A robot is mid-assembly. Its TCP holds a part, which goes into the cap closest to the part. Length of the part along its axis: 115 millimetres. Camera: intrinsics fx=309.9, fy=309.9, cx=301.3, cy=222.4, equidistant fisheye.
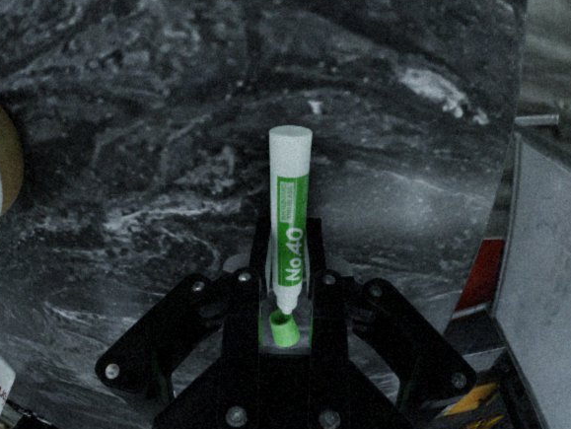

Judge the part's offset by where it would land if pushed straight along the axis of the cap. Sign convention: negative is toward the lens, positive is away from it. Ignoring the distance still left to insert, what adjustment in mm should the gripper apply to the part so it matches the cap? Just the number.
10
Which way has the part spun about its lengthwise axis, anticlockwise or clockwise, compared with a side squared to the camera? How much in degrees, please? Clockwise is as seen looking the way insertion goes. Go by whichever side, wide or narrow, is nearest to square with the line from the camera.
Can't tell exactly from this view: somewhere between 13.0° clockwise and 17.0° anticlockwise. I'd look again from closer, or from another side.
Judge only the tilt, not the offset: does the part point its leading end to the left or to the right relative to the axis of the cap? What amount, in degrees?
Left, 10.9°
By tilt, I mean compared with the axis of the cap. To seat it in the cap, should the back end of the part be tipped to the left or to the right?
left
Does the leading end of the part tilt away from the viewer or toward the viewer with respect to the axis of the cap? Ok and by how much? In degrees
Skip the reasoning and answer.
Away, 3.6°
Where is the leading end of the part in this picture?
(286, 317)
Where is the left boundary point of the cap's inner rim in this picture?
(271, 319)
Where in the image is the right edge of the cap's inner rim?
(289, 314)
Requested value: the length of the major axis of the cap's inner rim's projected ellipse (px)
19 px
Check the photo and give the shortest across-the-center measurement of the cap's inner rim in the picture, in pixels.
14 px
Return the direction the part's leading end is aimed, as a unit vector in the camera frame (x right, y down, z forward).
[-0.04, 0.85, 0.53]
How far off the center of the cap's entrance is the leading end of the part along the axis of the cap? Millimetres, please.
8 mm
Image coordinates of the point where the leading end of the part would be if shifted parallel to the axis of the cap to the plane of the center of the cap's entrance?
(289, 325)
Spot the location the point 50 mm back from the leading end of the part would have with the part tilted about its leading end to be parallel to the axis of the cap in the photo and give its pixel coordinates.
(268, 254)
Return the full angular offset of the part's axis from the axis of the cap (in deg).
11.5°
